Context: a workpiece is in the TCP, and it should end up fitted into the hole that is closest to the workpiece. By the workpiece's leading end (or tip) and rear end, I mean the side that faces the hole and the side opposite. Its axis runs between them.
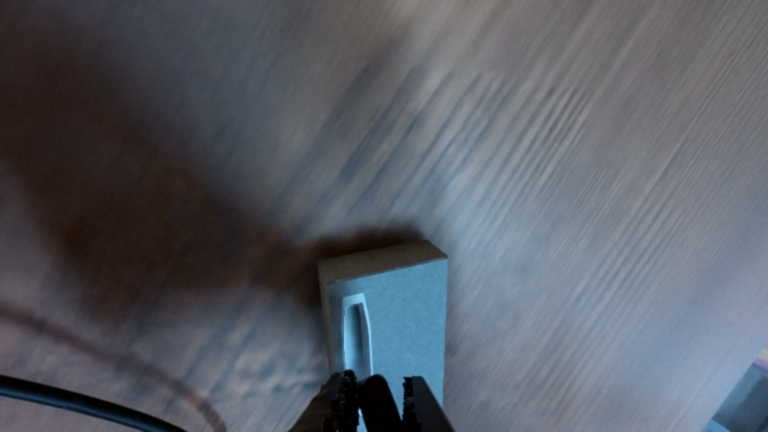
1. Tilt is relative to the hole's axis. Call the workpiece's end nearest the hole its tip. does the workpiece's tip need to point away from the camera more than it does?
yes
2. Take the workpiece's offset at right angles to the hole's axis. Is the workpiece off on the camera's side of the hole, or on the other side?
the camera's side
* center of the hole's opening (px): (358, 359)
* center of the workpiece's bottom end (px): (369, 387)
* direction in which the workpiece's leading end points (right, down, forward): [-0.37, -0.64, 0.67]
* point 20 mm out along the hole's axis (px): (378, 408)
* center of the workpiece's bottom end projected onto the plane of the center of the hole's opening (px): (351, 344)
